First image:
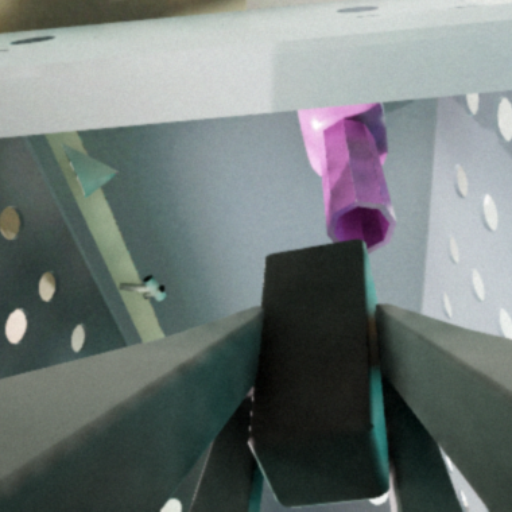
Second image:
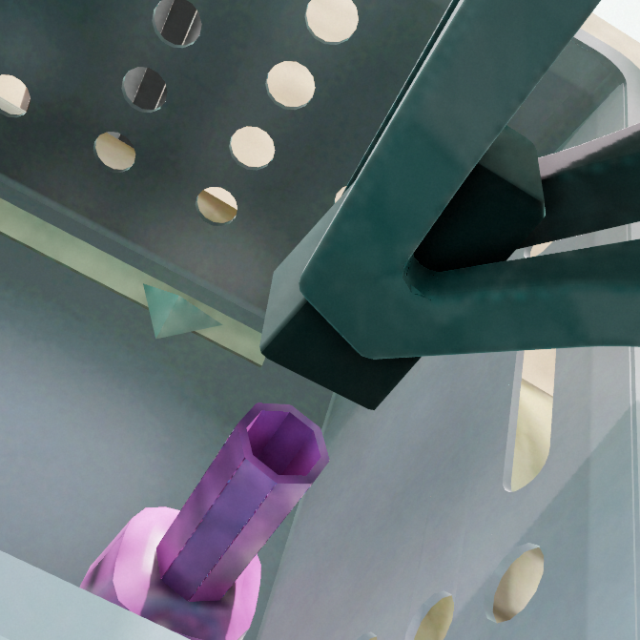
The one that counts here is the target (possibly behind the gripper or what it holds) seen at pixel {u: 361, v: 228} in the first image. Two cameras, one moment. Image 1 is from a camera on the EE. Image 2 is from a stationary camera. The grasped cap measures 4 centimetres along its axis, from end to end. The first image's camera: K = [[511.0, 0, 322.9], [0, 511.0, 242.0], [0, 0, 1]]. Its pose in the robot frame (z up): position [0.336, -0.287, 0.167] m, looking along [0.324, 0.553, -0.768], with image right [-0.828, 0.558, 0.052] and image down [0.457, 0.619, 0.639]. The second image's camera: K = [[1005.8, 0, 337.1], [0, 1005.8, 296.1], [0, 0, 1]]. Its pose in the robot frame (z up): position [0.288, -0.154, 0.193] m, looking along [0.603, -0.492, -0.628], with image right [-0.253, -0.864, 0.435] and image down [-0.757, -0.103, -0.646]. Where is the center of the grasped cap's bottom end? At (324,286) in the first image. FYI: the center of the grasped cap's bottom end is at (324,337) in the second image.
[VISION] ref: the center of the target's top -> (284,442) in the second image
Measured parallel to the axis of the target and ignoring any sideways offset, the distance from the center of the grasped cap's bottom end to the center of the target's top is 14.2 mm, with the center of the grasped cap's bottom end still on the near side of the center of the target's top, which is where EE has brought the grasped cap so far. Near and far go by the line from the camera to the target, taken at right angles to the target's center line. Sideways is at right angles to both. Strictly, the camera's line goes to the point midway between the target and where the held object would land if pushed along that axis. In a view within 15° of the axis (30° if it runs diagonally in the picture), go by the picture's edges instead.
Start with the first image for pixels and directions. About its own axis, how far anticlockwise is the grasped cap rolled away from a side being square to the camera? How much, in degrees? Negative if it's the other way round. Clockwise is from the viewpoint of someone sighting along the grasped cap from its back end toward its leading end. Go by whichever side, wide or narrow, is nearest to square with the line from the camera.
13
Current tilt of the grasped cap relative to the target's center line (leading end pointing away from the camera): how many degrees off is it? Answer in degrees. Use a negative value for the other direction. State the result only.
6
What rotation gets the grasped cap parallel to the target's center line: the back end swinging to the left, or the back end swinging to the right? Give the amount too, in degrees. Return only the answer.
Right, 3°
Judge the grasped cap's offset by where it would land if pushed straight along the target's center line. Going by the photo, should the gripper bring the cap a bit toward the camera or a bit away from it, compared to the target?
A bit toward the camera, 1.9 mm.
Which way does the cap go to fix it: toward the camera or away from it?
Toward the camera, 1.9 mm.
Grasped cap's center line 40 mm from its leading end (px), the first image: (321,474)
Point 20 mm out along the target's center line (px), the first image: (373,295)
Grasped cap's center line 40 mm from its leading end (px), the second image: (495,145)
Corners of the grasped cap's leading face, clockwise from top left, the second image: (274,265), (381,322), (376,413), (258,353)
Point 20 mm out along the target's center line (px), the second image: (342,361)
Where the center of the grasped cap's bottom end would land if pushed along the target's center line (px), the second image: (285,393)
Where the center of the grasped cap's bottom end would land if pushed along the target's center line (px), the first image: (320,240)
